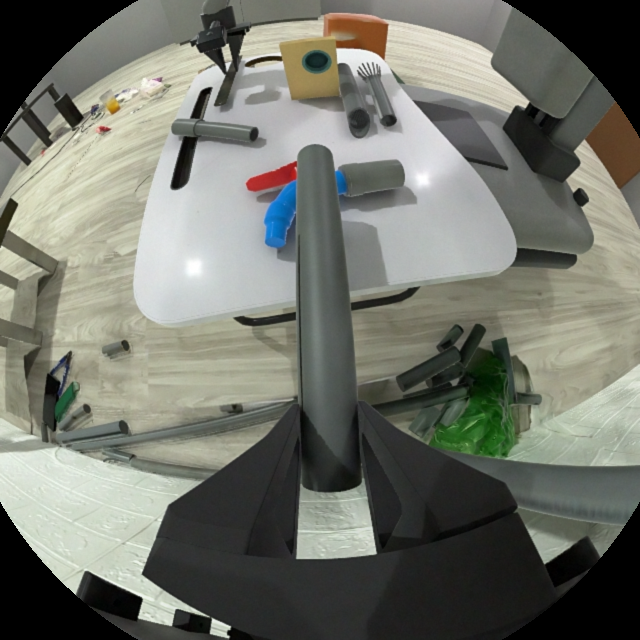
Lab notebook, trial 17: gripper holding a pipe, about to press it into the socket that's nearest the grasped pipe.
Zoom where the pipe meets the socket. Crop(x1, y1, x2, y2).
crop(160, 0, 440, 280)
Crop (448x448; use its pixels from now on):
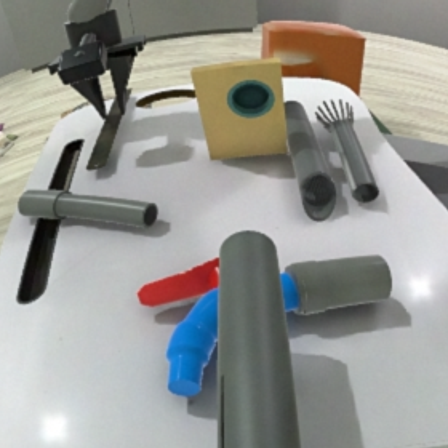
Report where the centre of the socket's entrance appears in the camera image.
(250, 99)
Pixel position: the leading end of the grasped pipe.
(248, 253)
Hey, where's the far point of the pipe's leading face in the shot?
(249, 274)
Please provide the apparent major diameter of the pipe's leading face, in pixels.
58 px
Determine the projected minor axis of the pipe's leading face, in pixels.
44 px
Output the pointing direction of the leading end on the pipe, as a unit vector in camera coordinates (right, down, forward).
[-0.04, -0.95, 0.32]
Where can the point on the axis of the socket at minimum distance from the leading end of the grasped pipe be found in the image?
(257, 237)
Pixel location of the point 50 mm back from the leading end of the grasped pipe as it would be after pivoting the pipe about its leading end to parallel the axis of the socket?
(249, 328)
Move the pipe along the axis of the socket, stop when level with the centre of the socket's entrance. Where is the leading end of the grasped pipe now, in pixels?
(245, 108)
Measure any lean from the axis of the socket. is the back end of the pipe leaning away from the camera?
no
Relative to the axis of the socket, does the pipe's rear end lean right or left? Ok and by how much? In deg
Right, 1°
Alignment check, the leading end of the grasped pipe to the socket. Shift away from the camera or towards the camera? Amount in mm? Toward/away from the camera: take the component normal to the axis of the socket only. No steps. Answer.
Towards, 9.8 mm
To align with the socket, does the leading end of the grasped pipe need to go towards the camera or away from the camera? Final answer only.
Towards
